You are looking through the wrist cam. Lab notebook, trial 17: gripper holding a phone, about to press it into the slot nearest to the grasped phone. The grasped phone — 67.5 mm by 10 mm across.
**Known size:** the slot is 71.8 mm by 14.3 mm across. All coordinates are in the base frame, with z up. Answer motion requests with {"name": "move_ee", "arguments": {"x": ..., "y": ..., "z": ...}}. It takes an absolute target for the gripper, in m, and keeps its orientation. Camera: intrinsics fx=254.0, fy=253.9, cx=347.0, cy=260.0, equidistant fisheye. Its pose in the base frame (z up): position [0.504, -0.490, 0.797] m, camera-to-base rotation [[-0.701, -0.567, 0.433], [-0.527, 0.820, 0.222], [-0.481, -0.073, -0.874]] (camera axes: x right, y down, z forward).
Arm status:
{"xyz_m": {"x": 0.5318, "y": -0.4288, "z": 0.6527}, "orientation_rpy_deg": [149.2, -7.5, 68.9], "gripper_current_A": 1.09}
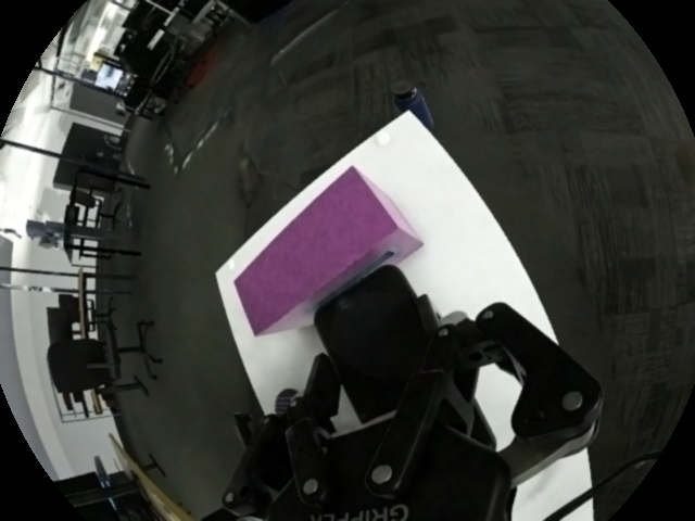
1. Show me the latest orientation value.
[149.2, -7.5, 68.9]
